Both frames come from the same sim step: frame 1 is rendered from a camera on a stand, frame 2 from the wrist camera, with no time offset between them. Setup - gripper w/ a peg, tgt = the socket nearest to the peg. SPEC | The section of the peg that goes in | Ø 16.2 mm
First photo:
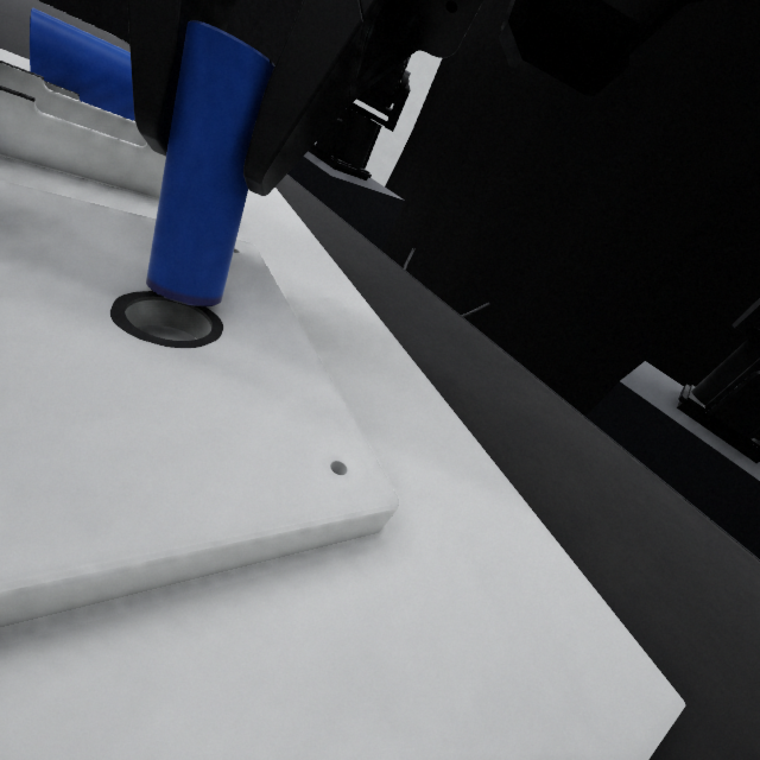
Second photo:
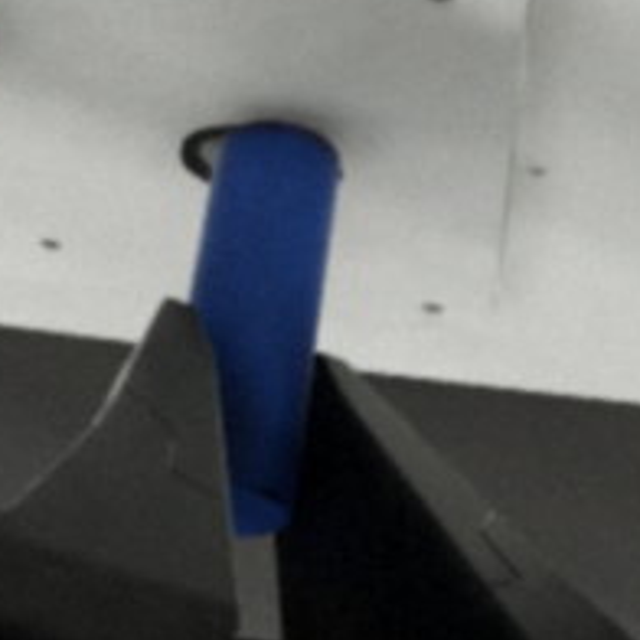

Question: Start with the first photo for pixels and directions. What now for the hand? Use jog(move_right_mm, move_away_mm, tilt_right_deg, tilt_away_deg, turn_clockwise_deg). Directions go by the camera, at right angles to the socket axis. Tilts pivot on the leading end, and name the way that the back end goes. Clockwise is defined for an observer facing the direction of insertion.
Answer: jog(-1.8, -8.4, 0, -9, 0)
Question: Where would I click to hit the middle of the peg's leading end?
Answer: (185, 292)
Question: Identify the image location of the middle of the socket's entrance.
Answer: (170, 317)
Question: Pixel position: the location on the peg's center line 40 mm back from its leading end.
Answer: (223, 103)
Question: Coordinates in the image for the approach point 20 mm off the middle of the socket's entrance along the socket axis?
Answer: (187, 232)
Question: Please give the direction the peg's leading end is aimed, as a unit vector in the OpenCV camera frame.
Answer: [-0.37, 0.85, 0.37]
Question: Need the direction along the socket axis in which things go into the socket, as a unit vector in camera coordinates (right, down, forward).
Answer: [-0.42, 0.76, 0.50]
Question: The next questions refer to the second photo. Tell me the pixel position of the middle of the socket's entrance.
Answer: (260, 164)
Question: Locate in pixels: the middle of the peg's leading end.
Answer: (279, 155)
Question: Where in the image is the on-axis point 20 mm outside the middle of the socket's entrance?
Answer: (235, 301)
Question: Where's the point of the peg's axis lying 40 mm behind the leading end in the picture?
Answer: (232, 433)
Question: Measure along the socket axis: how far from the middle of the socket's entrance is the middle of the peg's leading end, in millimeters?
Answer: 2.3 mm
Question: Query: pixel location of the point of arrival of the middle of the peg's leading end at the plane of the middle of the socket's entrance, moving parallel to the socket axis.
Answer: (282, 139)
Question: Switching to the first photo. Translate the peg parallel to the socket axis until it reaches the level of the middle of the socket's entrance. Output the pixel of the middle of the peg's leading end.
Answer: (183, 301)
